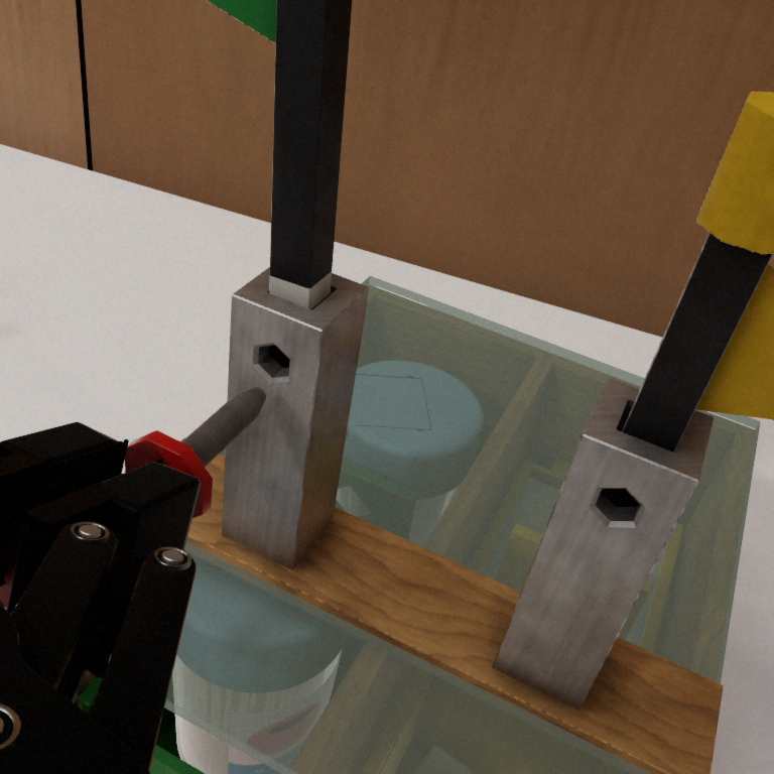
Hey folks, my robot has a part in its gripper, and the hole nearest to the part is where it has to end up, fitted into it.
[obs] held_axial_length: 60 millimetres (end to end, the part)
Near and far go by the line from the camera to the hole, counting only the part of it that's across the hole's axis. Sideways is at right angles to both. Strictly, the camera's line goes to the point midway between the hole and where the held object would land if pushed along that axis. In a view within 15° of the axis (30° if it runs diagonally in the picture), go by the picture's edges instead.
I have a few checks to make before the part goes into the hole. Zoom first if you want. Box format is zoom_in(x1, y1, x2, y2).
zoom_in(180, 320, 380, 520)
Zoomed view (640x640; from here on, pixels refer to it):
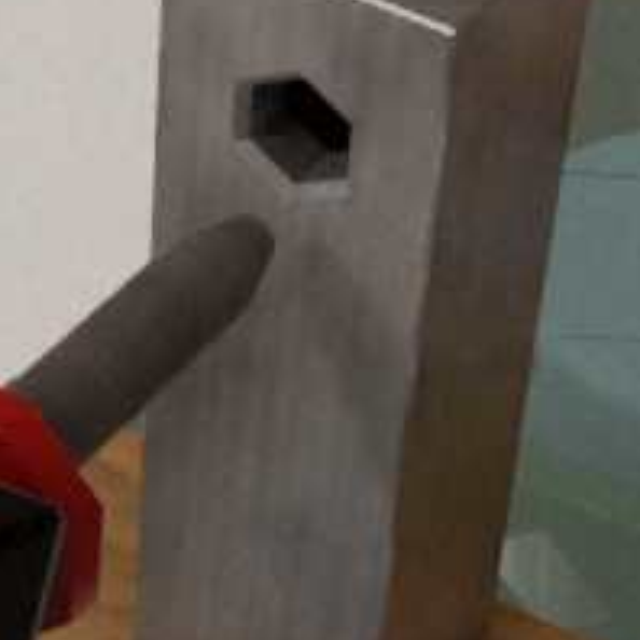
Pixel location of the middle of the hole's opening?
(293, 137)
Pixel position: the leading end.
(253, 236)
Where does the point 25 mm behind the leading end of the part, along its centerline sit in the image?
(1, 466)
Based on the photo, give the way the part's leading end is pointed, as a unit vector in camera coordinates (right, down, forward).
[0.42, -0.49, 0.76]
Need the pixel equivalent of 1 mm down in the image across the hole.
16.5
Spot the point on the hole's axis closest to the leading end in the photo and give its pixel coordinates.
(253, 173)
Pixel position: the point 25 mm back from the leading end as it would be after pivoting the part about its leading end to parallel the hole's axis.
(2, 471)
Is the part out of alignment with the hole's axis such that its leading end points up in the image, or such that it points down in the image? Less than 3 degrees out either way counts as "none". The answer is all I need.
none
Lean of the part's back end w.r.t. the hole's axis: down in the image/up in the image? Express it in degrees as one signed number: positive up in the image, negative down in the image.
0.5
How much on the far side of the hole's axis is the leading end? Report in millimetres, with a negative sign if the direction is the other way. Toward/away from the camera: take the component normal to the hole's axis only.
3.8
